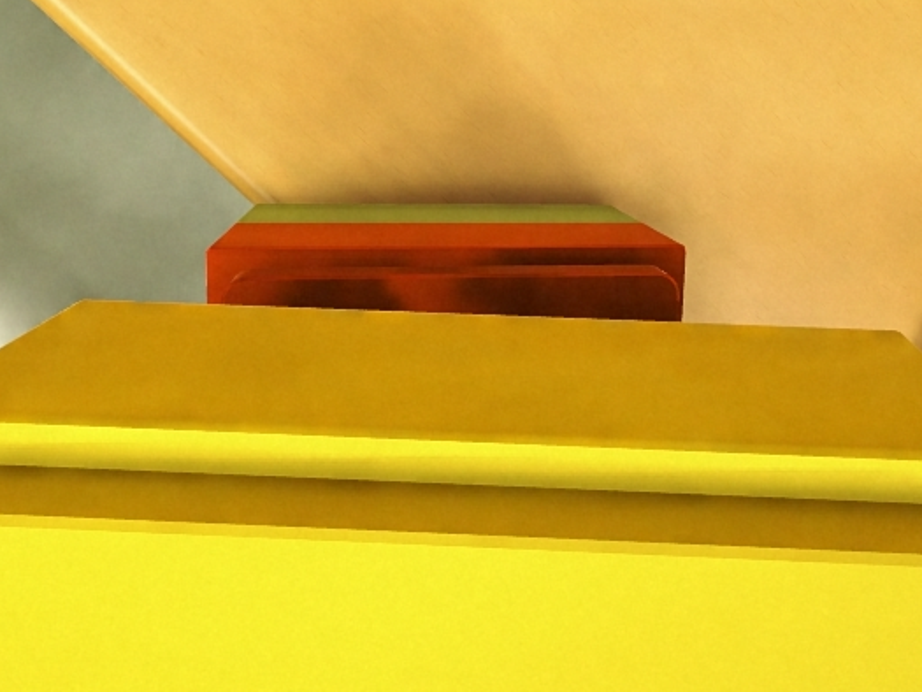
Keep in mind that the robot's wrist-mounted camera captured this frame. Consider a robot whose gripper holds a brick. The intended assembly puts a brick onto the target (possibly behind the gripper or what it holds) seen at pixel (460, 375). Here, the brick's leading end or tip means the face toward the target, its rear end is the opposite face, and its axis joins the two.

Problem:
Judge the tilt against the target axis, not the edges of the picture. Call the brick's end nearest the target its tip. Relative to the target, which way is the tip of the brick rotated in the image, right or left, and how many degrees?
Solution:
Right, 13 degrees
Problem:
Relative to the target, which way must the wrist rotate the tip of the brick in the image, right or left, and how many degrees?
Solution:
Left, 13 degrees
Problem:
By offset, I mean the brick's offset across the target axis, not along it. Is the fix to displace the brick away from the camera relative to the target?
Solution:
Yes
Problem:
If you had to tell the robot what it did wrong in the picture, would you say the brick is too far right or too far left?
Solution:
I'd say it's too far left.
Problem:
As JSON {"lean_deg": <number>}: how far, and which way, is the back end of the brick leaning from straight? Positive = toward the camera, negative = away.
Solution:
{"lean_deg": -2}
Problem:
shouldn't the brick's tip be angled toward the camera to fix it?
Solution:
no
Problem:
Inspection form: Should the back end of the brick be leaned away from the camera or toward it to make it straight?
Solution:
The back end should be leaned 2° toward the camera.
